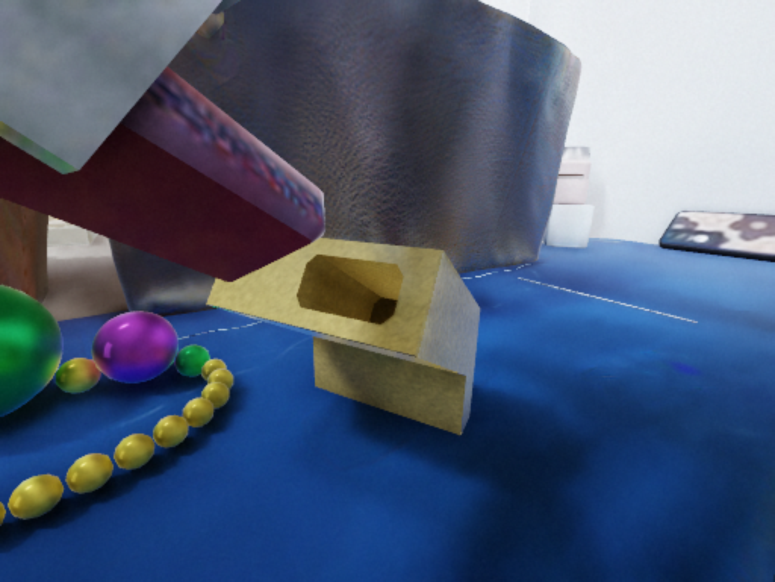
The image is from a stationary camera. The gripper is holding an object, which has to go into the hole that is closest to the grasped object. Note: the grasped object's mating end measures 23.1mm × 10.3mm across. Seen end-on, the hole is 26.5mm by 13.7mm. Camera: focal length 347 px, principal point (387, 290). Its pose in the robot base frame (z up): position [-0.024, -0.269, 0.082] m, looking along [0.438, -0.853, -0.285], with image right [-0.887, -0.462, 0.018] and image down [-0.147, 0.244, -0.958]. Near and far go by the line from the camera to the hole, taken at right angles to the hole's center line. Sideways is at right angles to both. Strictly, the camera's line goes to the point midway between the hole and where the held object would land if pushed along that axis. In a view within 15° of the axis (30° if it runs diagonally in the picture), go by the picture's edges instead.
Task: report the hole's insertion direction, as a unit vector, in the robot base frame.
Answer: [0.00, -0.86, -0.51]

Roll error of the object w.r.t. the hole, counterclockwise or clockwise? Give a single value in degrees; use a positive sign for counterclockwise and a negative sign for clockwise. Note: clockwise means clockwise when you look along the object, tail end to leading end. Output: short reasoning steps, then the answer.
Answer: Across its leading end, its midline runs from (278, 266) to (280, 219)
Matched to the hole, that would run from (270, 267) to (288, 217)
So it's rolled about 25° counterclockwise
So: +25

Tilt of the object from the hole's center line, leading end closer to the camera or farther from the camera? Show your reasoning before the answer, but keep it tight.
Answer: If it were straight, the object would be seen about 47° from end-on
It's seen about 56° from end-on
Its tail end leans 56 - 47 = 9° farther from the camera, so its leading end points closer to the camera
So: Closer

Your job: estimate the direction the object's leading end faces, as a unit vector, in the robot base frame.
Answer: [-0.16, -0.84, -0.51]
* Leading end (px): (279, 242)
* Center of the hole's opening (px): (346, 286)
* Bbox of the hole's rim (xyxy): [293, 253, 406, 327]
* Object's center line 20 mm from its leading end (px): (154, 173)
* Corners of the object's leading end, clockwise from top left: (238, 243), (329, 192), (331, 241), (234, 287)
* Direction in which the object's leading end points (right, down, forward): [0.52, 0.31, 0.79]
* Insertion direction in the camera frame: [0.39, 0.28, 0.88]

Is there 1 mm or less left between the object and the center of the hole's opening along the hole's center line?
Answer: No
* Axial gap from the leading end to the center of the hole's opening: 23.7 mm
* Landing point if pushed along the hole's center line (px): (347, 284)
